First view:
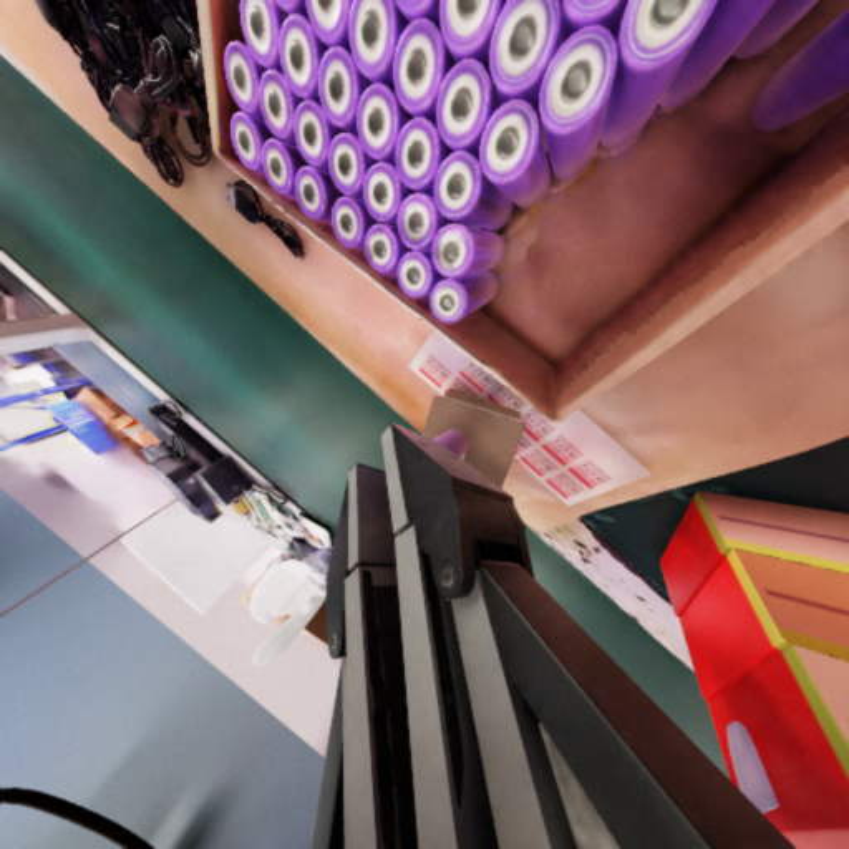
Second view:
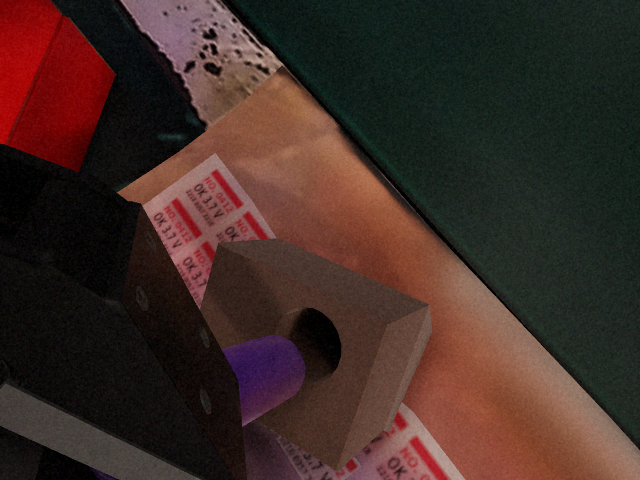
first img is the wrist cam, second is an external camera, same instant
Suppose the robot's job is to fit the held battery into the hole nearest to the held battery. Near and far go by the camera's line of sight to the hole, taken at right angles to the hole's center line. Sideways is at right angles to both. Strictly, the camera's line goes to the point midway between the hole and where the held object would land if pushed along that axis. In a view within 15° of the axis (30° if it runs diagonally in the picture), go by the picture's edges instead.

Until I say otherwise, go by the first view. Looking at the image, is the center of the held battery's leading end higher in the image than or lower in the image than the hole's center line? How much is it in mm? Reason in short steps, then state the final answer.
Leading end at [455, 442], hole at [449, 447]
Gap along the axis ≈ 8.7 mm
Pushed straight in, it lands at [456, 440]
Its miss has a component of 7.6 px toward the top of the picture
Scale that way ≈ 1.5 px/mm
Offset = 7.6 / 1.5 = 5.1 mm
Final answer: 5.1 mm higher
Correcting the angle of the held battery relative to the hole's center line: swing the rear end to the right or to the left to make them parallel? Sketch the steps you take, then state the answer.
Leading end at [455, 442]
10 mm back along its center line: [450, 447]
If it were straight, that would be at [452, 445]
The difference has a component of 2.6 px to the left
At about 1.72 px/mm, that's 2.6 / 1.72 = 1.5 mm
Its rear end leans asin(1.5 / 10) = 9° that way, so its leading end points to the right
Final answer: right
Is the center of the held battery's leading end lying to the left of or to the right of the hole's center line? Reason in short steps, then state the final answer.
Leading end at [455, 442], hole at [449, 447]
Gap along the axis ≈ 8.7 mm
Pushed straight in, it lands at [456, 440]
Its miss has a component of 7.0 px to the right
Scale that way ≈ 1.52 px/mm
Offset = 7.0 / 1.52 = 4.6 mm
Final answer: right
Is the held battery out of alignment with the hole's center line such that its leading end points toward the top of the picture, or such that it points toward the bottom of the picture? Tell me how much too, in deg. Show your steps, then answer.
Leading end at [455, 442]
10 mm back along its center line: [450, 447]
If it were straight, that would be at [452, 445]
The difference has a component of 1.5 px toward the bottom of the picture
At about 1.7 px/mm, that's 1.5 / 1.7 = 0.9 mm
Its rear end leans asin(0.9 / 10) = 5° that way, so its leading end points toward the top of the picture
Final answer: 5 degrees up
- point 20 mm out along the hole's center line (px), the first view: [444, 454]
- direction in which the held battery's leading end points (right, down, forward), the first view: [0.39, -0.19, 0.90]
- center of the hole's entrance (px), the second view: [306, 345]
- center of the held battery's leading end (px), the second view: [275, 367]
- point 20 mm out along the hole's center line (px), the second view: [267, 361]
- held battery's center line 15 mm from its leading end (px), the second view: [251, 378]
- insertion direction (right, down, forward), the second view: [0.47, -0.04, 0.88]
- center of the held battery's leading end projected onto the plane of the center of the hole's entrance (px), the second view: [292, 360]
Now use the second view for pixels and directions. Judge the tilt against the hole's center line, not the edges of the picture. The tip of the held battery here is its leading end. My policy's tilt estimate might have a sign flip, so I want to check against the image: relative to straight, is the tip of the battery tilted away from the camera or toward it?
The tip is tilted away from the camera.
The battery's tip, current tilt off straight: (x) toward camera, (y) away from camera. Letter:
y
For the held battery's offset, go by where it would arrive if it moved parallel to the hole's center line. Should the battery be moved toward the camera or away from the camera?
toward the camera
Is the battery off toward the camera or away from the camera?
away from the camera
